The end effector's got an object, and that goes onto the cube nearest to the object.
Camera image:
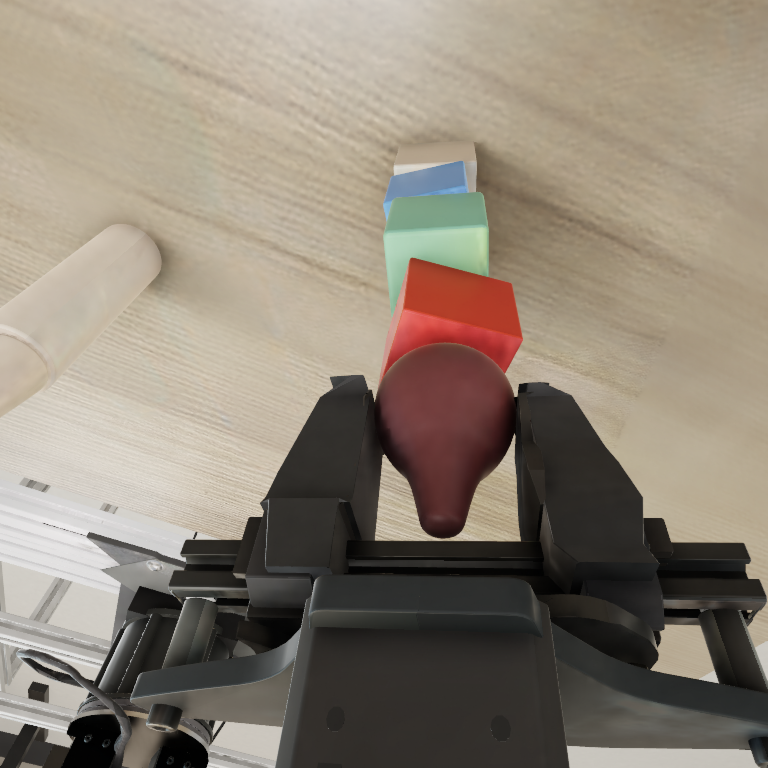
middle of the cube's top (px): (445, 371)
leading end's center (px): (444, 388)
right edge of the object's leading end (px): (506, 389)
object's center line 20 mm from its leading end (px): (443, 449)
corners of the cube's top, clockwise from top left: (403, 307), (524, 339), (481, 427), (374, 400)
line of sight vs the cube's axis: 36°
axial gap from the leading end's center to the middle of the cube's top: 6.8 mm
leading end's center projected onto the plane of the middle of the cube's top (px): (445, 372)
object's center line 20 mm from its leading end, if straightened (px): (444, 445)
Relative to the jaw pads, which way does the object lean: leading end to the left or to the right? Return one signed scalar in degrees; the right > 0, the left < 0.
0
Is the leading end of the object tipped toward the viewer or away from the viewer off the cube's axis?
toward
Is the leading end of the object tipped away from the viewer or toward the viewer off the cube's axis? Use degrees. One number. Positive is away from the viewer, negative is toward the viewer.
-3
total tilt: 3°
